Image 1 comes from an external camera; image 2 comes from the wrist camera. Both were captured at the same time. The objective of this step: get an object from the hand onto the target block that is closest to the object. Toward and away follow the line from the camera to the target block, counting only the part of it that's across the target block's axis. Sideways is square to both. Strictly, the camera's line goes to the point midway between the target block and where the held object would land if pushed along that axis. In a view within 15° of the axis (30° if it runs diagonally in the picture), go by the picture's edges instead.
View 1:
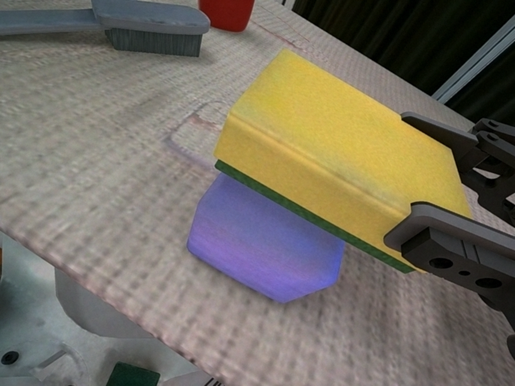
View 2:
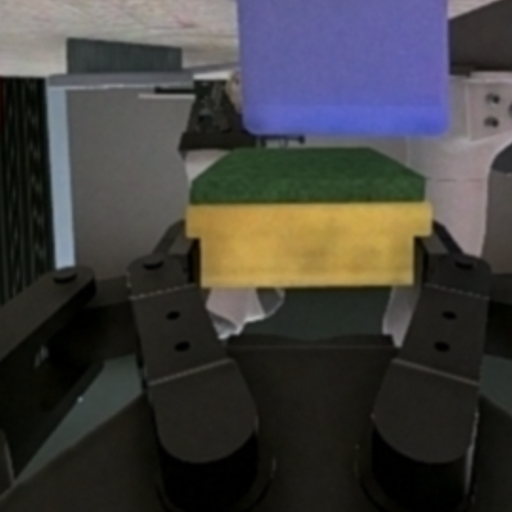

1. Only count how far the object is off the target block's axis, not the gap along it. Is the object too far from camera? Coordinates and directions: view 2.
No
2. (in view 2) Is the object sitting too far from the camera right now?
No
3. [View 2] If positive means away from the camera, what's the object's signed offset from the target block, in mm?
-11.4 mm
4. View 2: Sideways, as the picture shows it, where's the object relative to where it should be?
Too far left
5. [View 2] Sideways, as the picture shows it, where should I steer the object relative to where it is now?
Further right
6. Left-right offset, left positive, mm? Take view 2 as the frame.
12.9 mm
